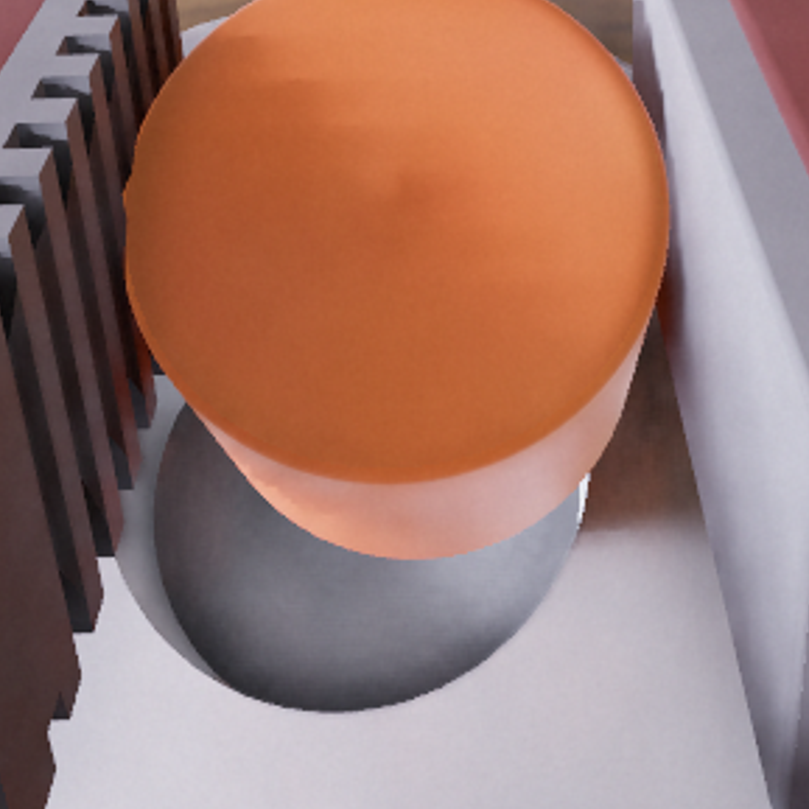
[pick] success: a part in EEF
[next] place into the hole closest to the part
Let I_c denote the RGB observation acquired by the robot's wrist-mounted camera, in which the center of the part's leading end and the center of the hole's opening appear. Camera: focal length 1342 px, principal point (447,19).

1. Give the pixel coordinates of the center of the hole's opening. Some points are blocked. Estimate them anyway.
(344,439)

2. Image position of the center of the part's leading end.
(417,331)

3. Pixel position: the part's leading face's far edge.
(361,143)

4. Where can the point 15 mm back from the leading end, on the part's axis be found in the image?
(404,254)

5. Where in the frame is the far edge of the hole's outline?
(288,222)

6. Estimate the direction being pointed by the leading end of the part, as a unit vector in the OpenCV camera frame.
[0.03, 0.48, 0.88]

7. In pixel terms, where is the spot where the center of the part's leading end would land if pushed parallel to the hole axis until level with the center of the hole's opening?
(421,353)

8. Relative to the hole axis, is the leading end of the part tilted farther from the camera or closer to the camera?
Farther

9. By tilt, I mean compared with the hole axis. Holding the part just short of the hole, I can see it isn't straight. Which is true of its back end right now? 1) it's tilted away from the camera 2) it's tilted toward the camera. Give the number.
2

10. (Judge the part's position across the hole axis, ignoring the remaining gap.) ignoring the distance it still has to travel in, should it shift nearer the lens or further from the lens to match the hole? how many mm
nearer the lens, 3.9 mm

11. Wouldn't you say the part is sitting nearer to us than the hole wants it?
No

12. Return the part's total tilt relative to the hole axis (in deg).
3
